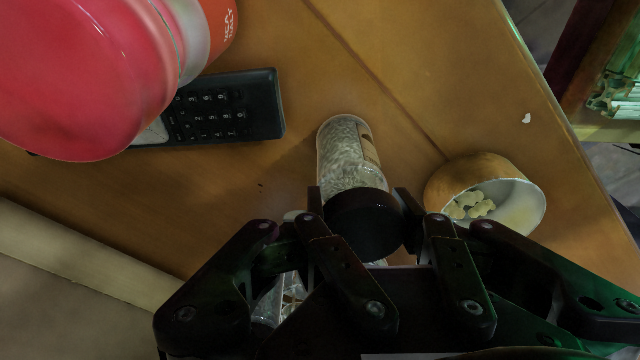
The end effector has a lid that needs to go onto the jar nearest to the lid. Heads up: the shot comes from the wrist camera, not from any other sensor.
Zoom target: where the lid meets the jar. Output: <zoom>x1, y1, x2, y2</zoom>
<zoom>270, 140, 400, 270</zoom>
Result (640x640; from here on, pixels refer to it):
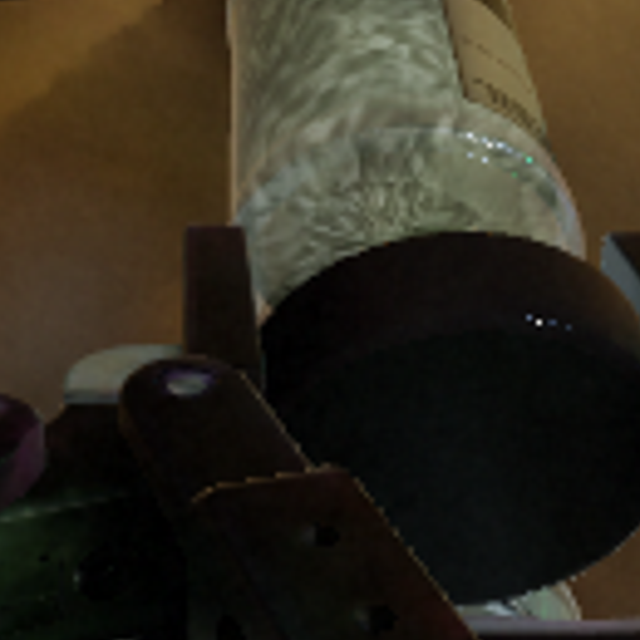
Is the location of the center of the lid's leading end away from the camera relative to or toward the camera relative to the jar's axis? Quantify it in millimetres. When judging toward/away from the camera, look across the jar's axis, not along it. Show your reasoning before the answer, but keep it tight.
Leading end at (442, 388), jar at (405, 282)
Gap along the axis ≈ 21.6 mm
Pushed straight on, it lands at (421, 263)
Its miss has a component of 16.1 px toward the camera
Scale that way ≈ 6.31 px/mm
Offset = 16.1 / 6.31 = 2.6 mm
So: 2.6 mm toward
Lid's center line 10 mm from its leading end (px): (455, 457)
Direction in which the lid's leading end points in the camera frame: [-0.03, -0.61, 0.79]
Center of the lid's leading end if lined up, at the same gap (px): (424, 407)
